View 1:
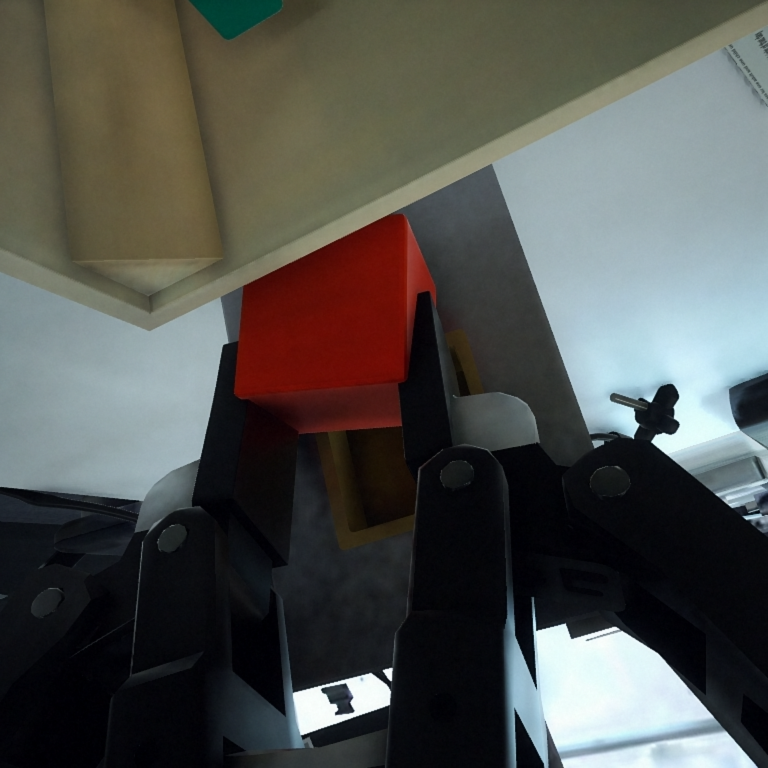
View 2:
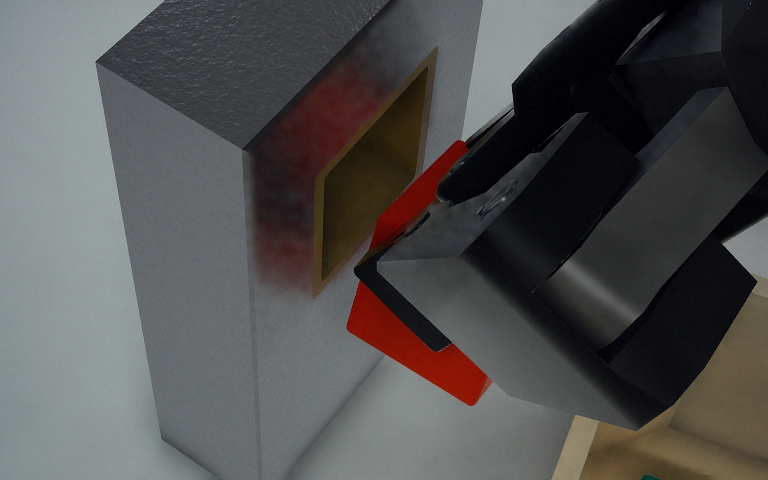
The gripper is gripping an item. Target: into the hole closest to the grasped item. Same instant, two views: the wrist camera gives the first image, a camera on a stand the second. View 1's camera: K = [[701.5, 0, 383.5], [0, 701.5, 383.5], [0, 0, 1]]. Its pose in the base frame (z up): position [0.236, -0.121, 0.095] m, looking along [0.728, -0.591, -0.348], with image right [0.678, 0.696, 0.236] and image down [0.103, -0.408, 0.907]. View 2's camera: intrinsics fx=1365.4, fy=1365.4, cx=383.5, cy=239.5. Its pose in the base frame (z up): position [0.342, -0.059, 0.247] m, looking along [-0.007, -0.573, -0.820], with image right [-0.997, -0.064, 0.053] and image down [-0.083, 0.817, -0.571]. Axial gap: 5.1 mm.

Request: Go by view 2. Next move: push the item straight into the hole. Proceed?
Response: Not yet. Tilt the item's back end 2° closer to the camera, pivoting on its leading end. Turn it 14° counterclockwise, as seen from its back end. Shift the item 6.5 mm up in the image and 15.3 mm closer to the camera. Then guide it straight in.
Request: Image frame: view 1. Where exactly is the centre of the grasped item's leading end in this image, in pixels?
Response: [366, 359]
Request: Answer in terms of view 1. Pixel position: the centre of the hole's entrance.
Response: [403, 436]
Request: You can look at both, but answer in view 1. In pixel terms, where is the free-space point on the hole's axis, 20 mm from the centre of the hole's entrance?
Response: [381, 409]
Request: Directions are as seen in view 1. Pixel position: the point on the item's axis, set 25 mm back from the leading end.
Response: [326, 307]
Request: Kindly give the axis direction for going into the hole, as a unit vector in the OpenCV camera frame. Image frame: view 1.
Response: [0.22, 0.30, 0.93]
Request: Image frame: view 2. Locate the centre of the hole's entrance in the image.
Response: [373, 176]
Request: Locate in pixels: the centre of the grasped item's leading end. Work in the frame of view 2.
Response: [400, 233]
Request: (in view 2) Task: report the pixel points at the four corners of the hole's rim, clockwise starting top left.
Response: [428, 64], [415, 176], [321, 283], [324, 176]
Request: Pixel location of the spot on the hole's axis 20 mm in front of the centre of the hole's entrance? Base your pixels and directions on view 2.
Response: [468, 231]
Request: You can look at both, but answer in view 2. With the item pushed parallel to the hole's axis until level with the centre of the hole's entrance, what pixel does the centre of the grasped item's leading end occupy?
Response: [377, 220]
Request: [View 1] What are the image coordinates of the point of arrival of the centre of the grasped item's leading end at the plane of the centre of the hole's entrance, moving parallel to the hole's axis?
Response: [372, 367]
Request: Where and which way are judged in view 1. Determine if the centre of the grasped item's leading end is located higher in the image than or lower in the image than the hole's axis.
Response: Higher
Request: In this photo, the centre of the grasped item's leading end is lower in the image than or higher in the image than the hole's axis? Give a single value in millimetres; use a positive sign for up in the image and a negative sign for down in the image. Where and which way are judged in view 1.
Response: 15.2
